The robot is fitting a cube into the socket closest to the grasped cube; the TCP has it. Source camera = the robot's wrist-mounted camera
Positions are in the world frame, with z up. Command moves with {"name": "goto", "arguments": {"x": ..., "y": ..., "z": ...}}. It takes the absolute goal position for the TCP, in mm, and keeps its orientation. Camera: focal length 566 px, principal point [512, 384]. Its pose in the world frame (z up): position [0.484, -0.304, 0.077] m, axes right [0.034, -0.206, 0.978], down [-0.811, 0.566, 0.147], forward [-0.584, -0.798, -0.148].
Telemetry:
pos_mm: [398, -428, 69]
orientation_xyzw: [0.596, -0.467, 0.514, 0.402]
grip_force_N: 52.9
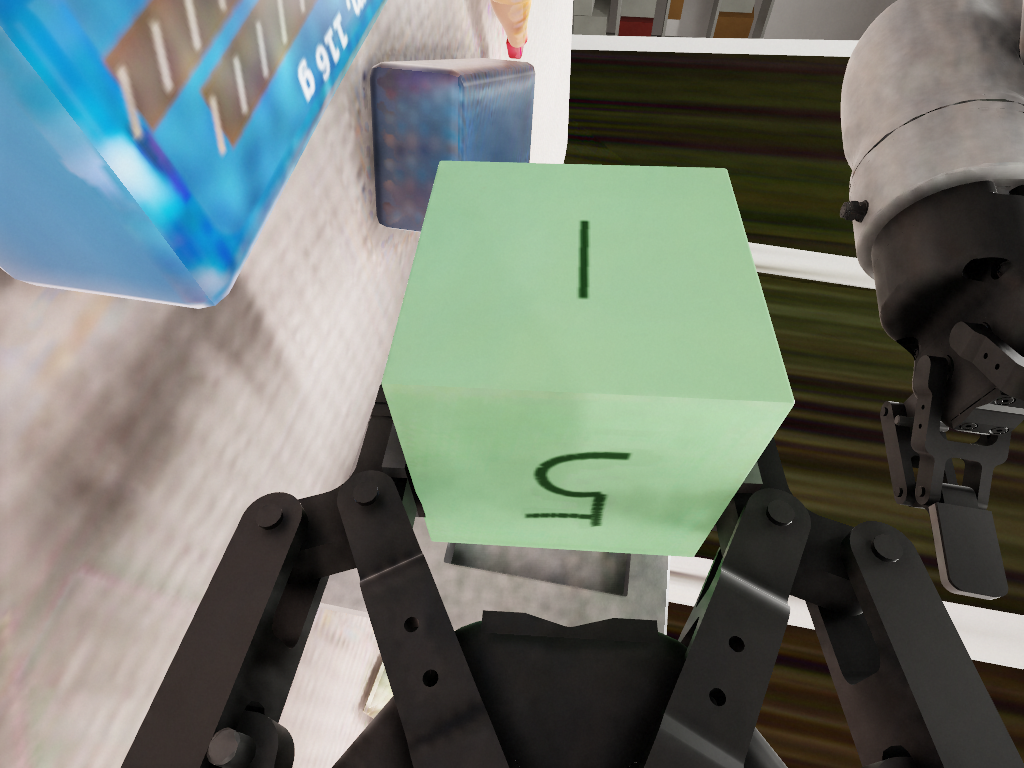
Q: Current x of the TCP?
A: 398

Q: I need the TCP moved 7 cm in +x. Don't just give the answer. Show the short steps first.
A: Now at [398, -428, 69]
Move by [70, 0, 0]
x: 398 + 70 = 468
y: -428 + 0 = -428
z: 69 + 0 = 69
So: {"name": "goto", "arguments": {"x": 468, "y": -428, "z": 69}}

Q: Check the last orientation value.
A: [0.596, -0.467, 0.514, 0.402]
